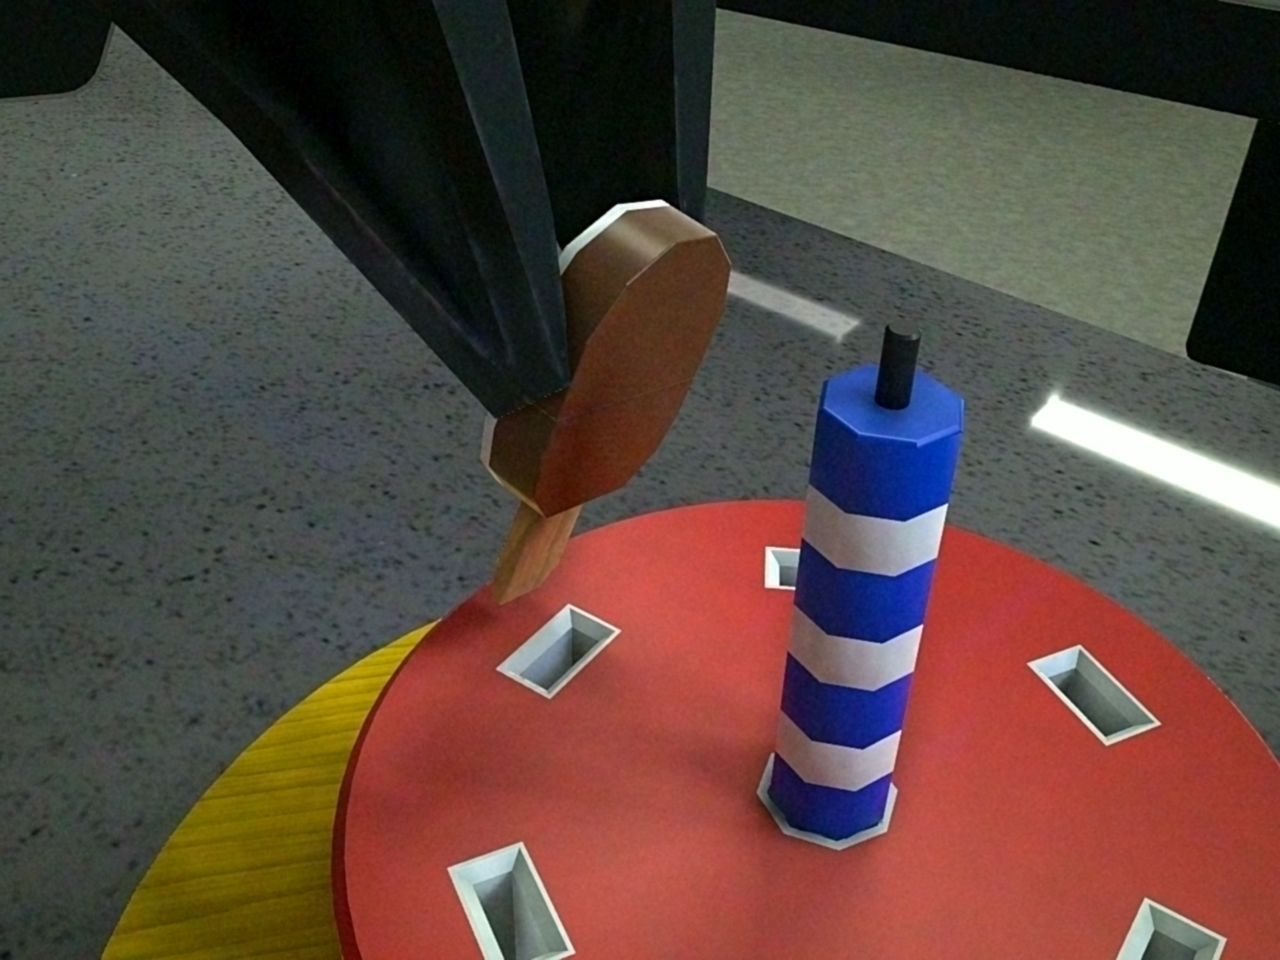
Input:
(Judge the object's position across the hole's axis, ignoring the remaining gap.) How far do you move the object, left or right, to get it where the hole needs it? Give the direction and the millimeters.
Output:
5.0 mm right

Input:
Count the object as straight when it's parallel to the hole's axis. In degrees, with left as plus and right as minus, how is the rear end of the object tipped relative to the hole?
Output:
-20°

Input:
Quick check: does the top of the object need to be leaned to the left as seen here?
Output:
Yes.

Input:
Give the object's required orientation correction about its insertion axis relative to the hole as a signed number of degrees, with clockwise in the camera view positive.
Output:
-3°

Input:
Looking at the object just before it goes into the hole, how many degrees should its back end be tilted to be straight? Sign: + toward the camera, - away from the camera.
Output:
+5°

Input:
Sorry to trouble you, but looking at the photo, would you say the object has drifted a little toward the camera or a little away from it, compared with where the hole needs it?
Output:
away

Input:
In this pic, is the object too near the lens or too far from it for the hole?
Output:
Too far

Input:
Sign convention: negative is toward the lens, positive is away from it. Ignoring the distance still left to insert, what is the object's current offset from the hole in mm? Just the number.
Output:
3.2

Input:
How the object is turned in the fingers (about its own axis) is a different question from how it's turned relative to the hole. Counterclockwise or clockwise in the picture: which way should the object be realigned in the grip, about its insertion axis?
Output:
counterclockwise

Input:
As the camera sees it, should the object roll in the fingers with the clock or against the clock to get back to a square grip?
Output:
against the clock
